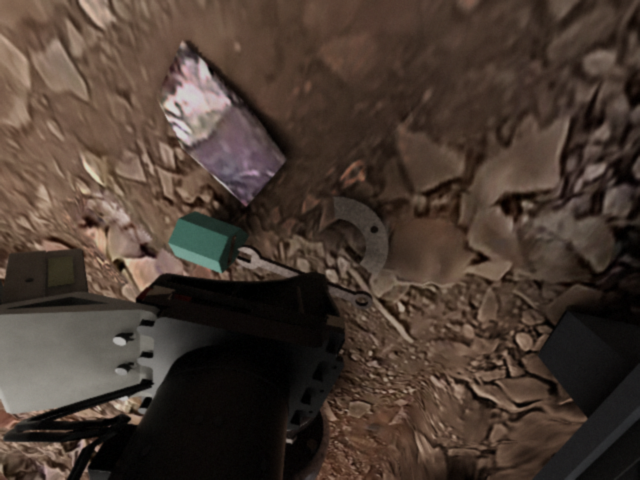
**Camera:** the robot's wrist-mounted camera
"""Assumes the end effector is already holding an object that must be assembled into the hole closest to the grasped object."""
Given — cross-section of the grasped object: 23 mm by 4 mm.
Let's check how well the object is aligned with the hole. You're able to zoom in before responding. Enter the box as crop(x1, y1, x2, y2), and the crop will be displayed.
crop(200, 200, 300, 300)
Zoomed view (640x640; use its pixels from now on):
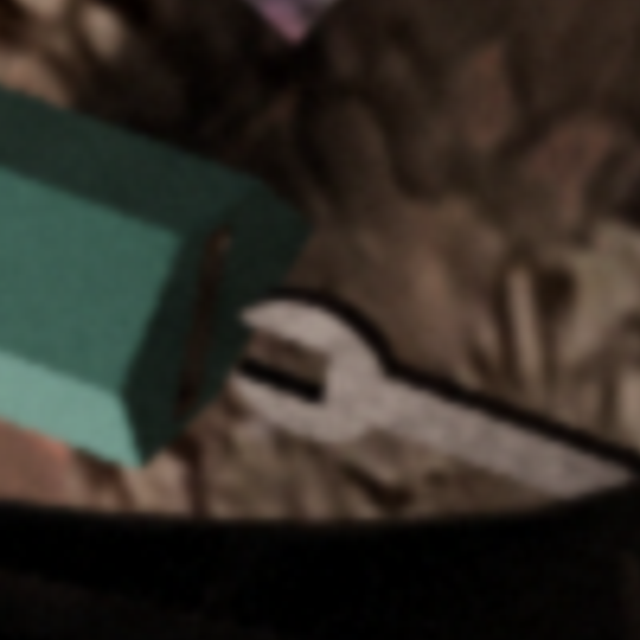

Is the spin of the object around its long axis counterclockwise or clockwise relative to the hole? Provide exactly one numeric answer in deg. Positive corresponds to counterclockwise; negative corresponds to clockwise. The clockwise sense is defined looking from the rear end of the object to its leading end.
11
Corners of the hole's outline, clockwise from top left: (205, 253), (228, 236), (198, 390), (176, 410)

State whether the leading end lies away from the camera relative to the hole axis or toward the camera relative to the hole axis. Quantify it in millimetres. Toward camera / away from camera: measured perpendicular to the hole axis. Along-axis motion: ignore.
Can't tell exactly from this view: somewhere between 4.0 mm toward and 7.0 mm away. I'd look again from closer, or from another side.
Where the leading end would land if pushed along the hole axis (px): (198, 321)
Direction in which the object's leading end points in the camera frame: [-0.94, -0.35, 0.02]
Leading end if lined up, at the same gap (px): (245, 340)

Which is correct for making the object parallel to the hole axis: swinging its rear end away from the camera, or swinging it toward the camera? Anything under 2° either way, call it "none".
none
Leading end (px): (242, 337)
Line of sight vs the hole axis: 71°
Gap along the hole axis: 6.4 mm
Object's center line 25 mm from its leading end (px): (414, 403)
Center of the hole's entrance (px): (201, 324)
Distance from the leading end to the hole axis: 1.6 mm
